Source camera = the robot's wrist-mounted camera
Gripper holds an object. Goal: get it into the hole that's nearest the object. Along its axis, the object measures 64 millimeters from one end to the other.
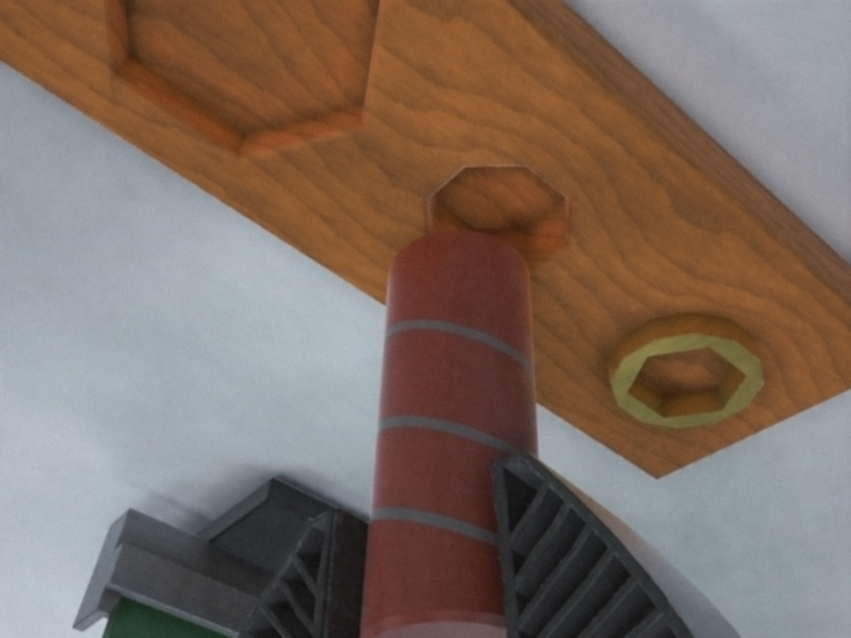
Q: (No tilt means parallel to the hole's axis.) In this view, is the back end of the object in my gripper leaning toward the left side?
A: No

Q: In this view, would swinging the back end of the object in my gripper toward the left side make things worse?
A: No

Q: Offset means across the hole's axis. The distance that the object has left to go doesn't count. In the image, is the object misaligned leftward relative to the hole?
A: Yes

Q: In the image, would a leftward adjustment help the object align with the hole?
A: No

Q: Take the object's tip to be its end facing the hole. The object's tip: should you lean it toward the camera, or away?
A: away

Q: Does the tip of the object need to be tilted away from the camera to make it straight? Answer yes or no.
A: yes

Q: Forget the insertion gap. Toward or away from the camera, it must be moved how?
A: Away from the camera

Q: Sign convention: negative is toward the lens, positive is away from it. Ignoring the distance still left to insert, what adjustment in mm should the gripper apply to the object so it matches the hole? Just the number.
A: 2.4
